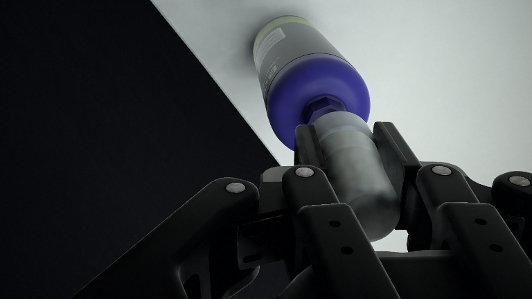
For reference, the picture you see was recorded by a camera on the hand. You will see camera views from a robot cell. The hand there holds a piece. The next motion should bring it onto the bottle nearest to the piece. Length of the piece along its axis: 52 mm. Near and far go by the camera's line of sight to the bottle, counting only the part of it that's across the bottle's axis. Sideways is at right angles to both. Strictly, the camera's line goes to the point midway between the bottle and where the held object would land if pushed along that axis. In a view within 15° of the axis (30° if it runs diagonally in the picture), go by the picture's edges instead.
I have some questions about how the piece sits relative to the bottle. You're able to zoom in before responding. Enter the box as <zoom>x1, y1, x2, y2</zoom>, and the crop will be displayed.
<zoom>270, 70, 460, 260</zoom>
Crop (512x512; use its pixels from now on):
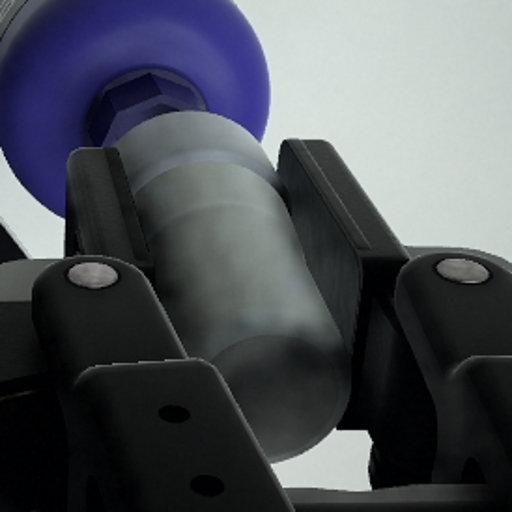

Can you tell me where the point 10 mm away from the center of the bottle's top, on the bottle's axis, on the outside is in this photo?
(171,175)

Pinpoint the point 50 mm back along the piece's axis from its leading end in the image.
(262,390)

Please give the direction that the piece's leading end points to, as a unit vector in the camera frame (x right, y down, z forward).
[-0.03, -0.42, 0.91]

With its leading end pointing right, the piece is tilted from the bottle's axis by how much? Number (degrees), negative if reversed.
3

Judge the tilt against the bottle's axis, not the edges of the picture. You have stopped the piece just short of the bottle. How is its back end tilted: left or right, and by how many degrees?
Left, 3°

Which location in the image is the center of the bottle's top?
(158,152)

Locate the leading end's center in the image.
(182,194)

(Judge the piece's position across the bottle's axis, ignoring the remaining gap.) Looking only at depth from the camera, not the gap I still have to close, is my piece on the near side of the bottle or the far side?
It's on the near side.

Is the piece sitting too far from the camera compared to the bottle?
No
